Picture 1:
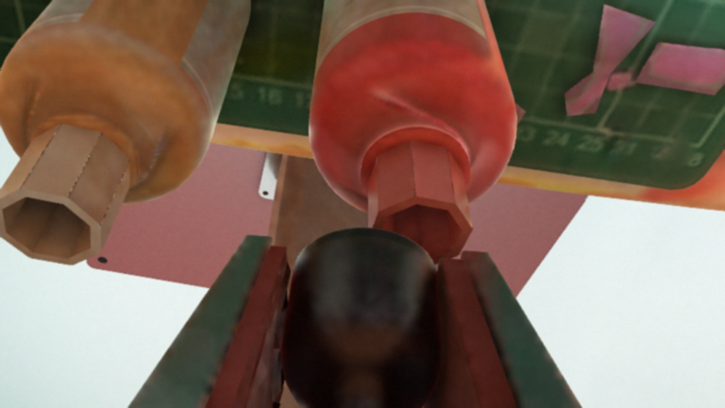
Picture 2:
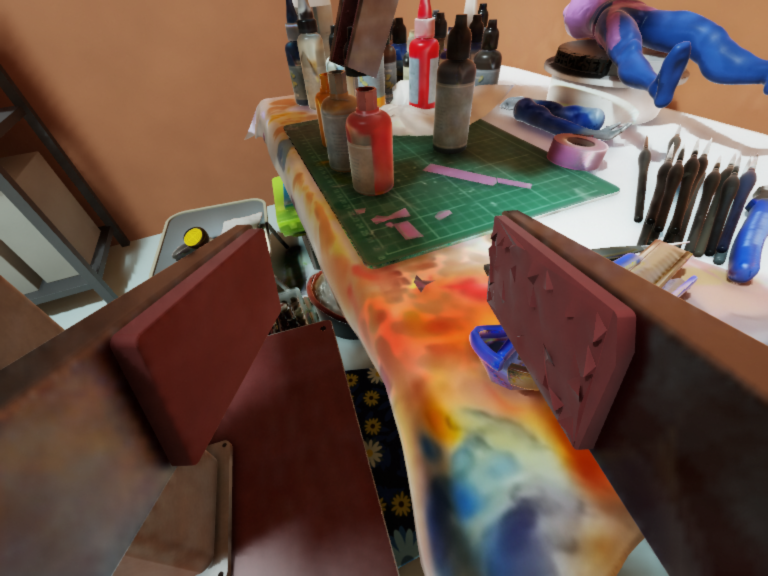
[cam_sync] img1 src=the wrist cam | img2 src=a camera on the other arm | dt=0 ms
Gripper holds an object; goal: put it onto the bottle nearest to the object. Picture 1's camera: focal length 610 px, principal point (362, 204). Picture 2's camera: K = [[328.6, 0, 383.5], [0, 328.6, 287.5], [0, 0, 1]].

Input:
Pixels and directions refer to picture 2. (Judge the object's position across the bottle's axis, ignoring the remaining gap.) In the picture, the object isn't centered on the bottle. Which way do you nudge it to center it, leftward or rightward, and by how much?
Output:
Rightward, 3.9 mm

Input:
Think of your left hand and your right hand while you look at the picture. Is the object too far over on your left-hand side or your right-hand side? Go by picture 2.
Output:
It's too far over on the left-hand side.

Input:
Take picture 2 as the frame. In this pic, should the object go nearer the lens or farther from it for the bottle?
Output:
Nearer

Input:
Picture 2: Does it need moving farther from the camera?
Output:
No.

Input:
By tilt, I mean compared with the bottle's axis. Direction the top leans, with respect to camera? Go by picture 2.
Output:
Away from the camera.

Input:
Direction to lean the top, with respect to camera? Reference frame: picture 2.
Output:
Toward the camera.
